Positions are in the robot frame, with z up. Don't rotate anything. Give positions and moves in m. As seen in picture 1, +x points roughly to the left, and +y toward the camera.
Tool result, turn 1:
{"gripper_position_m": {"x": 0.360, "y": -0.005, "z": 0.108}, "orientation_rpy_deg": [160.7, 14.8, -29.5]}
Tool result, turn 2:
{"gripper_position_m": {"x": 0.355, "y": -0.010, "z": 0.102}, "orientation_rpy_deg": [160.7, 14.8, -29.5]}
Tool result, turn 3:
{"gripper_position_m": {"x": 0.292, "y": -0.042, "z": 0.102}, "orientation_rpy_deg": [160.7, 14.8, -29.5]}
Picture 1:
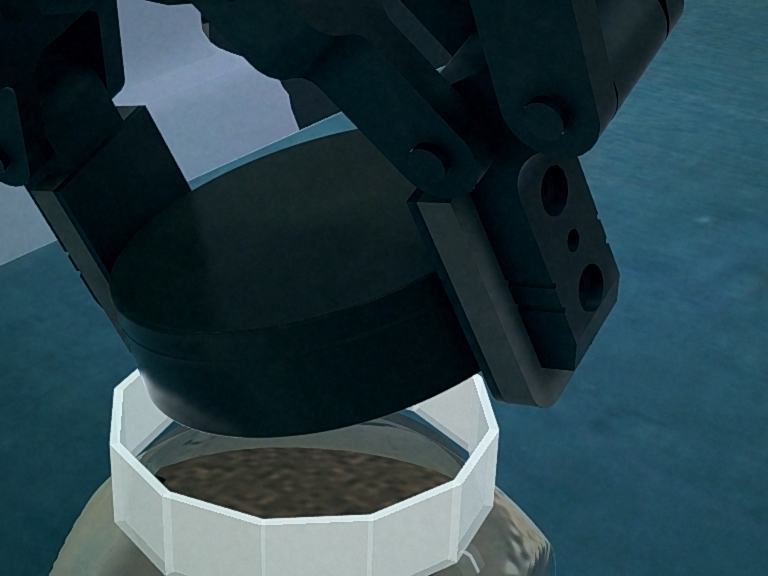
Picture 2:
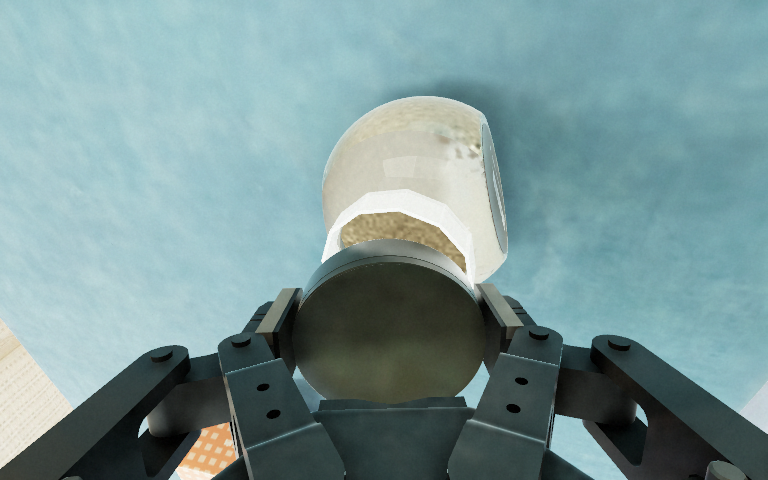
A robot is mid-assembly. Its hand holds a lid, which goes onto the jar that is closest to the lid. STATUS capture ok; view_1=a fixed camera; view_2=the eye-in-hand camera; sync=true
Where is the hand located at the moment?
{"x": 0.292, "y": -0.042, "z": 0.102}
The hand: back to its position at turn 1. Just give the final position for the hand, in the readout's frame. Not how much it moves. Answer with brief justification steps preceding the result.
Now at {"x": 0.292, "y": -0.042, "z": 0.102}
Move by {"x": 0.068, "y": 0.037, "z": 0.006}
x: 0.292 + 0.068 = 0.360
y: -0.042 + 0.037 = -0.005
z: 0.102 + 0.006 = 0.108
Final answer: {"x": 0.360, "y": -0.005, "z": 0.108}
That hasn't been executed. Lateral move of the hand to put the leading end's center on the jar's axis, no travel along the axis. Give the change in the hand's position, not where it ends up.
{"x": 0.006, "y": 0.010, "z": 0.000}
